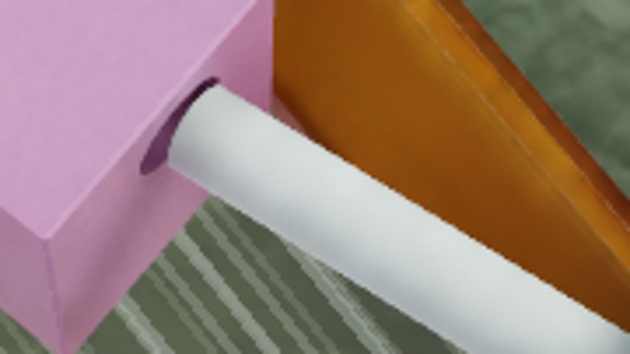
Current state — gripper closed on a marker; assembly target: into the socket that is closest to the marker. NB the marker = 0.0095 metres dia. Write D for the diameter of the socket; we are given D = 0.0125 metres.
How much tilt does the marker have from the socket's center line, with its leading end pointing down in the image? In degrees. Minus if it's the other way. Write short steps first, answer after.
Leading end at (196, 126)
30 mm back along its center line: (445, 279)
If it were straight, that would be at (432, 310)
The difference has a component of 32.2 px up in the image
At about 10.27 px/mm, that's 32.2 / 10.27 = 3.1 mm
Its rear end leans asin(3.1 / 30) = 6° that way, so its leading end points down in the image
Final answer: 6
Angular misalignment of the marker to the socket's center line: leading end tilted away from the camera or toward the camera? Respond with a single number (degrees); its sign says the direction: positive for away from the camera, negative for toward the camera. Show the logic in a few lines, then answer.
If it were straight, the marker would be seen about 78° from end-on
It's seen about 71° from end-on
Its rear end leans 78 - 71 = 7° toward the camera, so its leading end points away from the camera
Final answer: 7
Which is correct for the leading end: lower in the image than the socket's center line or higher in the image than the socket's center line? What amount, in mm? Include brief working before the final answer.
Leading end at (196, 126), socket at (179, 125)
Gap along the axis ≈ 1.7 mm
Pushed straight in, it lands at (182, 116)
Its miss has a component of 9.2 px up in the image
Scale that way ≈ 9.99 px/mm
Offset = 9.2 / 9.99 = 0.9 mm
Final answer: higher, 0.9 mm
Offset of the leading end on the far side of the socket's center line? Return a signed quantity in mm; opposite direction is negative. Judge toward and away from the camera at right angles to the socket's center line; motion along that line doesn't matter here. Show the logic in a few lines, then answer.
Leading end at (196, 126), socket at (179, 125)
Gap along the axis ≈ 1.7 mm
Pushed straight in, it lands at (182, 116)
Its miss has a component of 2.8 px toward the camera
Scale that way ≈ 2.17 px/mm
Offset = 2.8 / 2.17 = 1.3 mm
Final answer: -1.3
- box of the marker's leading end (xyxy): [167, 85, 224, 168]
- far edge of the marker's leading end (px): (208, 136)
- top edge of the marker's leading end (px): (221, 86)
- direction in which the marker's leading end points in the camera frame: [-0.81, -0.48, 0.33]
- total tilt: 9°
